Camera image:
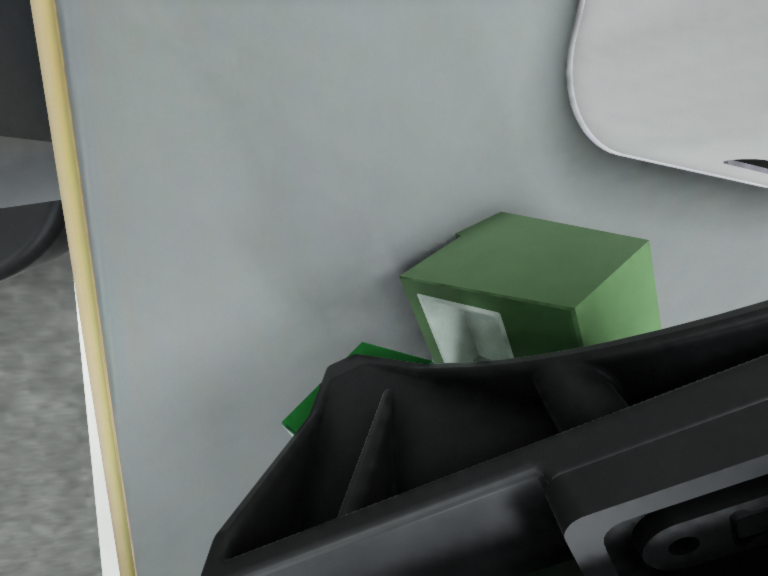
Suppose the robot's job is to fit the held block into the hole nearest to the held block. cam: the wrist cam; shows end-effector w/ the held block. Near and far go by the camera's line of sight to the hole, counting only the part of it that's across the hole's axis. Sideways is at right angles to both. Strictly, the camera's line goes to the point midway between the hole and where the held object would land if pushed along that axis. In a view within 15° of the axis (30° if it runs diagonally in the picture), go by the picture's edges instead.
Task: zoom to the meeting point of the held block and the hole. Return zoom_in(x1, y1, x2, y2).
zoom_in(310, 280, 550, 520)
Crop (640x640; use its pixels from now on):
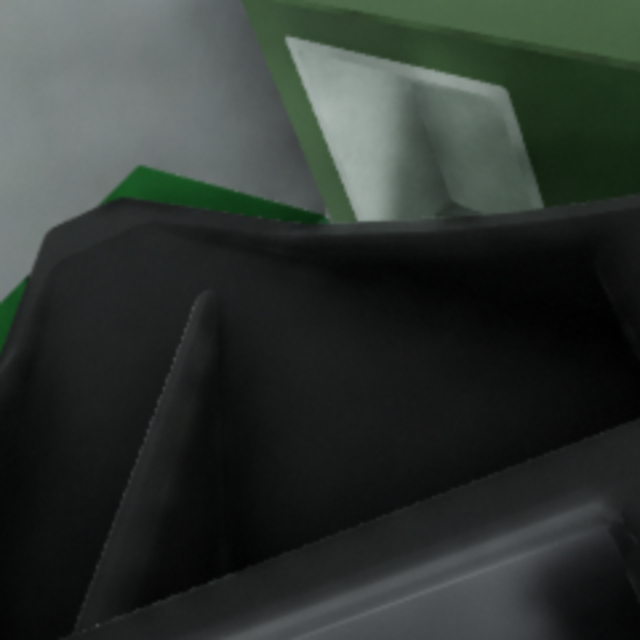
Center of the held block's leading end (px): x=292, y=293
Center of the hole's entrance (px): x=429, y=194
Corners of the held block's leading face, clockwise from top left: x=139, y=161, x=326, y=211, x=463, y=441, x=267, y=352
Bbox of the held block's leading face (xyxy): [139, 161, 463, 441]
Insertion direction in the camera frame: [0.77, -0.50, 0.40]
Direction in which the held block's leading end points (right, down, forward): [0.65, -0.61, 0.45]
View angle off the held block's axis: 70 degrees
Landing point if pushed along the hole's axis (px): x=414, y=192
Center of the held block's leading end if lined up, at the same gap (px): x=306, y=297
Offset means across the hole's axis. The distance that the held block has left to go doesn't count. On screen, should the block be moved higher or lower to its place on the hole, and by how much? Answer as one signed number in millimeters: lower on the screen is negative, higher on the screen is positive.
-1 mm
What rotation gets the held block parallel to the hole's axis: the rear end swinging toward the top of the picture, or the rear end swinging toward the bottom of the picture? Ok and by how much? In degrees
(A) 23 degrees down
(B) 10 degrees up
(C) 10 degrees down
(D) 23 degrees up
B
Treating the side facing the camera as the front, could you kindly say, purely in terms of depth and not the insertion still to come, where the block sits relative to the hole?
Behind it
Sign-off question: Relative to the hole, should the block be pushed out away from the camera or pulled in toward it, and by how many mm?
In toward the camera, 3 mm
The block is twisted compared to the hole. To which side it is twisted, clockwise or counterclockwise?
Counterclockwise
